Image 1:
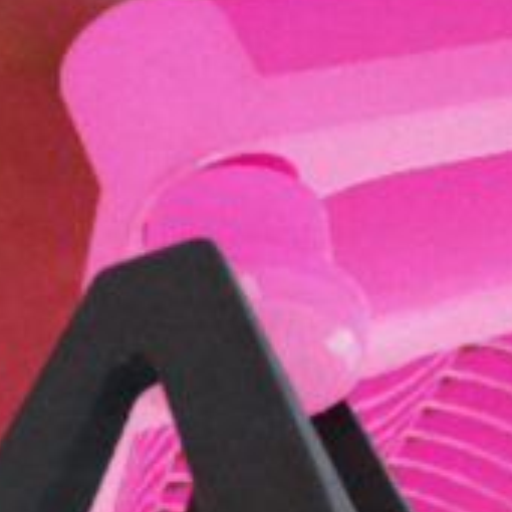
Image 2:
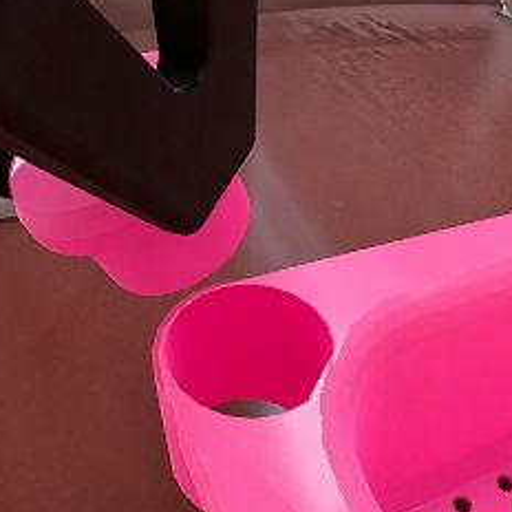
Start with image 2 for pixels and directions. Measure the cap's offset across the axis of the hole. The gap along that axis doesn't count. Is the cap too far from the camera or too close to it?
Too far from the camera, by 11.4 mm.
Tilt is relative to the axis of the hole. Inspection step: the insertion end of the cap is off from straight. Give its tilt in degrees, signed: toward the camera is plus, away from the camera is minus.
-8°
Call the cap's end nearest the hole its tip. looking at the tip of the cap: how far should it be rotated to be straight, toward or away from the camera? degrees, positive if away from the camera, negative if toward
-8°
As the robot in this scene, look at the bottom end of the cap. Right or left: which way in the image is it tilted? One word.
right
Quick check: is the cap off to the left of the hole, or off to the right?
It's off to the left.
